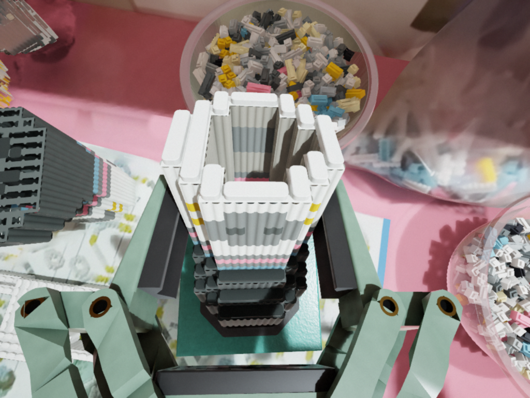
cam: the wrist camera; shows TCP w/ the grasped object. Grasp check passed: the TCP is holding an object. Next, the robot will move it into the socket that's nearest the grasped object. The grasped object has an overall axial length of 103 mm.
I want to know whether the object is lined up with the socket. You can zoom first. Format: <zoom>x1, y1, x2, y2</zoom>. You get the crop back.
<zoom>120, 68, 450, 398</zoom>
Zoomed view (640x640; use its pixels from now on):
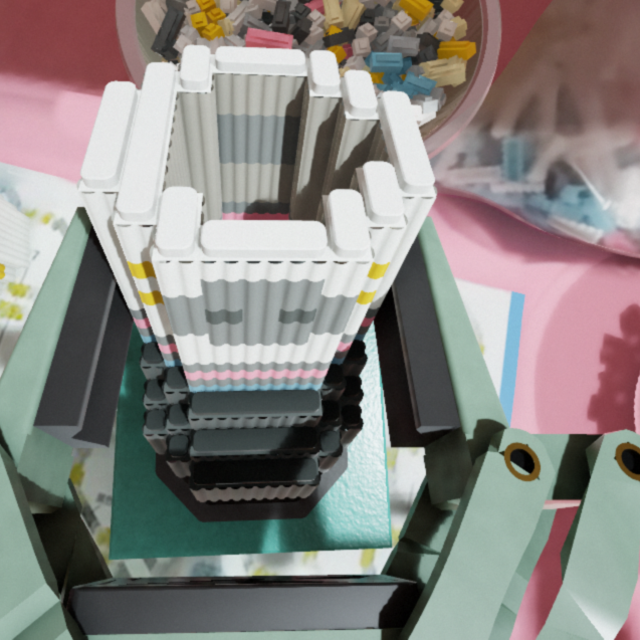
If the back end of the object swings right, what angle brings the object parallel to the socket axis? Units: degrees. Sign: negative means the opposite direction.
-1
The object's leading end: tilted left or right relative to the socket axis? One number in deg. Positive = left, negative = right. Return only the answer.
1
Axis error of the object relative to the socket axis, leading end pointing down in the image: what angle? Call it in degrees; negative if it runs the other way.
22
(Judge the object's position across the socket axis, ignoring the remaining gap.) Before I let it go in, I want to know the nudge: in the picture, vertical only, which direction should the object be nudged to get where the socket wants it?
Down
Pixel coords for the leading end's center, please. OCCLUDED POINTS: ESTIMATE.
(253, 376)
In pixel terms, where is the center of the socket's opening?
(252, 395)
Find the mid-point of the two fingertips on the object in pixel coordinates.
(258, 217)
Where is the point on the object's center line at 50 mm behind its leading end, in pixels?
(256, 316)
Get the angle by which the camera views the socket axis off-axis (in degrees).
6°
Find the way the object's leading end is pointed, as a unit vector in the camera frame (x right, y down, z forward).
[-0.07, 0.56, 0.83]
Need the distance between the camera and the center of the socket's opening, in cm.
18.6 cm
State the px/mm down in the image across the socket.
2.6
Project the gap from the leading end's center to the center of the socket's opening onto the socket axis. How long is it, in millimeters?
Unclear when looking along the axis: about 13 to 33 mm. A side view would settle it.
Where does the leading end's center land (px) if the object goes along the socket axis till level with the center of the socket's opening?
(254, 373)
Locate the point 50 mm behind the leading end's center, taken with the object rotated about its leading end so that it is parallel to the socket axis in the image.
(249, 391)
